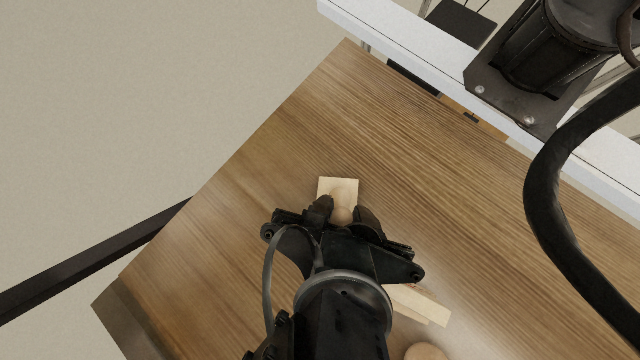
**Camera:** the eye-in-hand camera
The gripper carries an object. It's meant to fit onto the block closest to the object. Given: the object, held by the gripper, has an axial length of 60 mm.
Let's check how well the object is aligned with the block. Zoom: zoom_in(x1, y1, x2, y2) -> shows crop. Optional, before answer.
zoom_in(280, 150, 380, 250)
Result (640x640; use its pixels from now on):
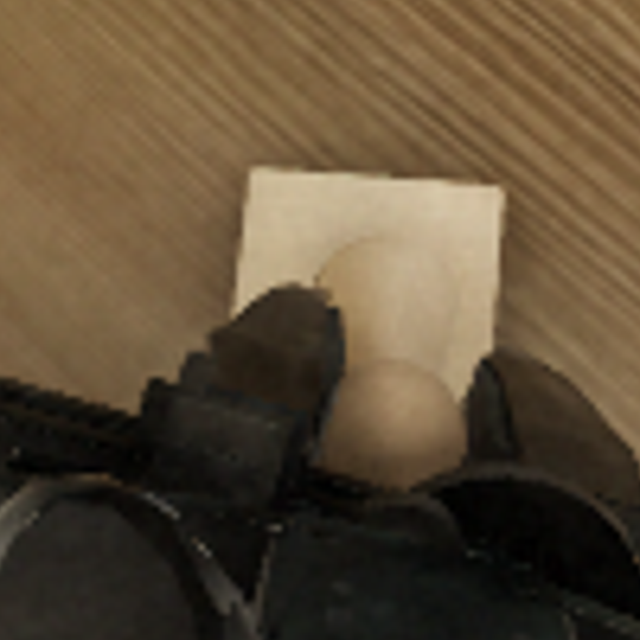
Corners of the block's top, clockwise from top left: (247, 165), (504, 186), (486, 439), (221, 411)

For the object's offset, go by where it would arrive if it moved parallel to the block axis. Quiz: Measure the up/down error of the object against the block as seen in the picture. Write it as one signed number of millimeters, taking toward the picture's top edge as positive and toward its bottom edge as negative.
-2 mm
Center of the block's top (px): (363, 298)
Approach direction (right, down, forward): [0.10, 0.20, 0.97]
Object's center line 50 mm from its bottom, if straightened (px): (383, 257)

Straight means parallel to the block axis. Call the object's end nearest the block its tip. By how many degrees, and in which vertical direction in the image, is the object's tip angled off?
27° up

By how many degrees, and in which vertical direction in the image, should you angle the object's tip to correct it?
27° down
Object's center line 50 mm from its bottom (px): (388, 437)

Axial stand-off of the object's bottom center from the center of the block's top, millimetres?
Can't tell exactly from nearly end-on: probably 0 to 17 mm. A look from the side would settle it.
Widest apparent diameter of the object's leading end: 148 px
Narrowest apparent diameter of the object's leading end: 138 px

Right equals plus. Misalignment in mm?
4 mm

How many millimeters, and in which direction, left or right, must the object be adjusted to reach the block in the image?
4 mm, left
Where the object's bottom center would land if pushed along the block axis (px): (386, 310)
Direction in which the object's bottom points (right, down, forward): [0.09, -0.27, 0.96]
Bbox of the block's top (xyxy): [221, 165, 504, 439]
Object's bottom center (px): (386, 303)
